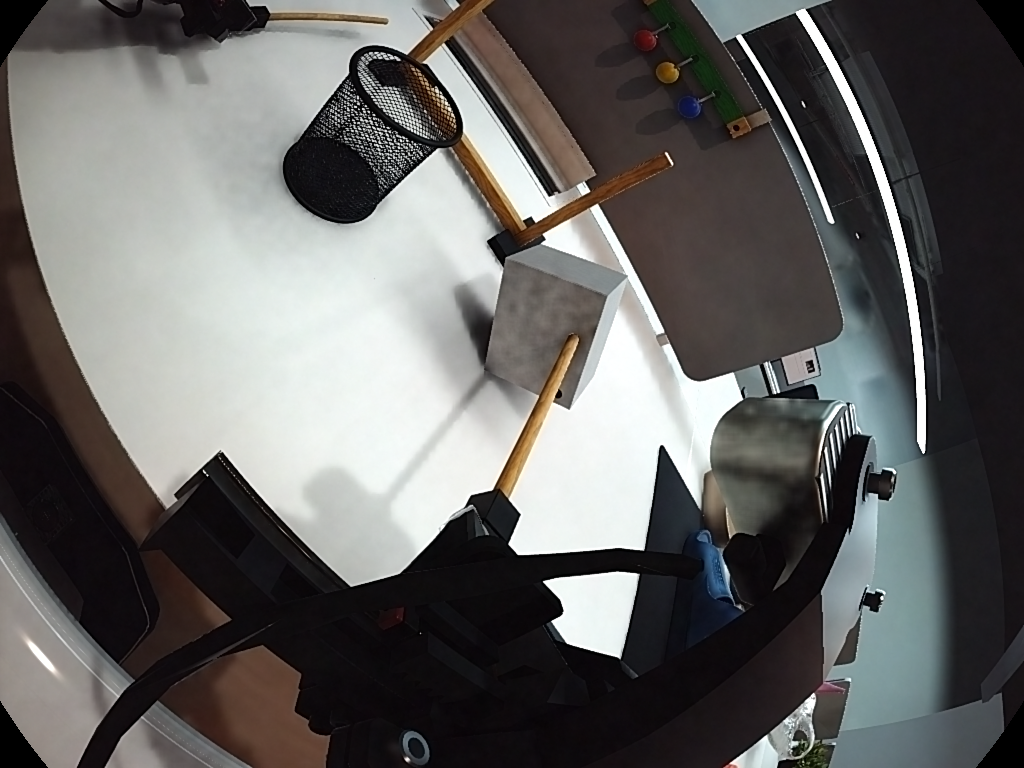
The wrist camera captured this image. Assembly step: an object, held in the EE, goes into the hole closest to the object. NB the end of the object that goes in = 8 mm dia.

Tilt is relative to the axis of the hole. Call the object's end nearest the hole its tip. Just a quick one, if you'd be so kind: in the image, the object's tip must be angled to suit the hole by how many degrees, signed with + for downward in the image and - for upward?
+4°
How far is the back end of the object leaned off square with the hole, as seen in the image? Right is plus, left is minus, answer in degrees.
9°
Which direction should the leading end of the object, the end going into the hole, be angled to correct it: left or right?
right
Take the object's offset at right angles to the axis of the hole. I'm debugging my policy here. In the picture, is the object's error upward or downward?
Upward
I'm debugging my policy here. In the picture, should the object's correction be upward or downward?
Downward
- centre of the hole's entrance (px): (573,339)
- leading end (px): (573,338)
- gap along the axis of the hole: 1.7 mm
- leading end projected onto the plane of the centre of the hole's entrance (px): (574,337)
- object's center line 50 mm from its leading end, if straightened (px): (545,367)
